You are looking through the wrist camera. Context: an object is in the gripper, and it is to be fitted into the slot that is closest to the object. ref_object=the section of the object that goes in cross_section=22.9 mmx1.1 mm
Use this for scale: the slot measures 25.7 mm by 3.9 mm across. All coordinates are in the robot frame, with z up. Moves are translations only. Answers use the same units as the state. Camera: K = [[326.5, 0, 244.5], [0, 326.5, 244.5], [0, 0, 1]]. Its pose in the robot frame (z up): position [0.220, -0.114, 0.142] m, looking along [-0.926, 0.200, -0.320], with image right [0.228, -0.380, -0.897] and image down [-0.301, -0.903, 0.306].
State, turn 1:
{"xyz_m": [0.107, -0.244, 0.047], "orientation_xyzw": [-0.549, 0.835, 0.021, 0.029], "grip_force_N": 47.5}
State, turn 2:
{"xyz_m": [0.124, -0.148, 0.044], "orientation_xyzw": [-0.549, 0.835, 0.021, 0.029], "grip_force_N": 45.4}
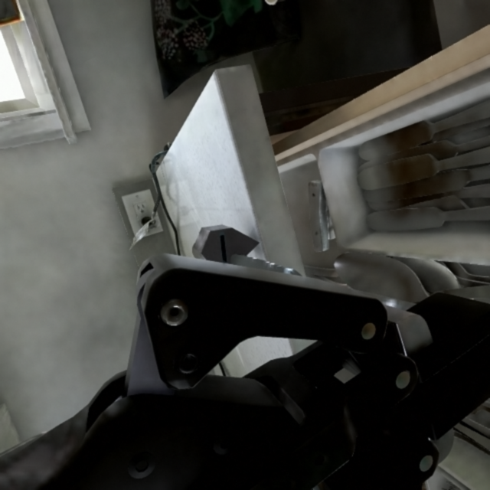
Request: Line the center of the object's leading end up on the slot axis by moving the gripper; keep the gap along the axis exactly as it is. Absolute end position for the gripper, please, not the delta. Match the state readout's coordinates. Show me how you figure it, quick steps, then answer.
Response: Now at [0.124, -0.148, 0.044]
Move by [0.005, 0.009, -0.001]
x: 0.124 + 0.005 = 0.129
y: -0.148 + 0.009 = -0.139
z: 0.044 - 0.001 = 0.043
Answer: [0.129, -0.139, 0.043]

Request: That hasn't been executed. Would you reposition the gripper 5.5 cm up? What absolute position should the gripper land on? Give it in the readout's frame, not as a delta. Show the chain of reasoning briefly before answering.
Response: Now at [0.124, -0.148, 0.044]
Move by [0.000, 0.000, 0.055]
x: 0.124 + 0.000 = 0.124
y: -0.148 + 0.000 = -0.148
z: 0.044 + 0.055 = 0.099
Answer: [0.124, -0.148, 0.099]

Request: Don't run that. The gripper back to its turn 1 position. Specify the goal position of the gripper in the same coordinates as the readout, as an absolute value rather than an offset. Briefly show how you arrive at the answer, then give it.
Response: Now at [0.124, -0.148, 0.044]
Move by [-0.017, -0.096, 0.003]
x: 0.124 - 0.017 = 0.107
y: -0.148 - 0.096 = -0.244
z: 0.044 + 0.003 = 0.047
Answer: [0.107, -0.244, 0.047]
